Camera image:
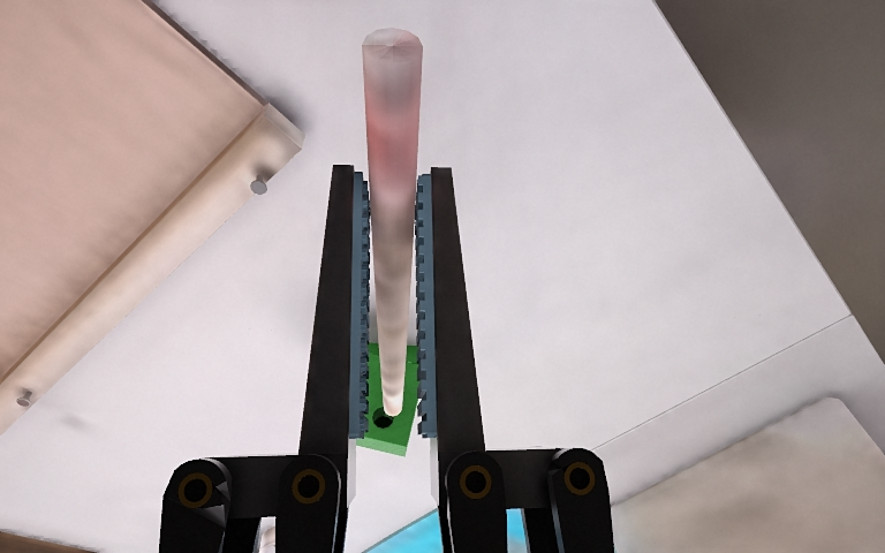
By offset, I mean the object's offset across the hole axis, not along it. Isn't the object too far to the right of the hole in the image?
Yes
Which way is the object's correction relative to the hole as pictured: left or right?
Left
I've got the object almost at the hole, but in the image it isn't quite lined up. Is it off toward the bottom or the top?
bottom
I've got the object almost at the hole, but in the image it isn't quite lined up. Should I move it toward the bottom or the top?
top
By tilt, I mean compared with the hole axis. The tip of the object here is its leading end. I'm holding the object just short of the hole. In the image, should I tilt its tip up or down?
Up
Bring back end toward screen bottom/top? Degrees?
Toward screen bottom, 6°
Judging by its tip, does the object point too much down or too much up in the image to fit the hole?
down
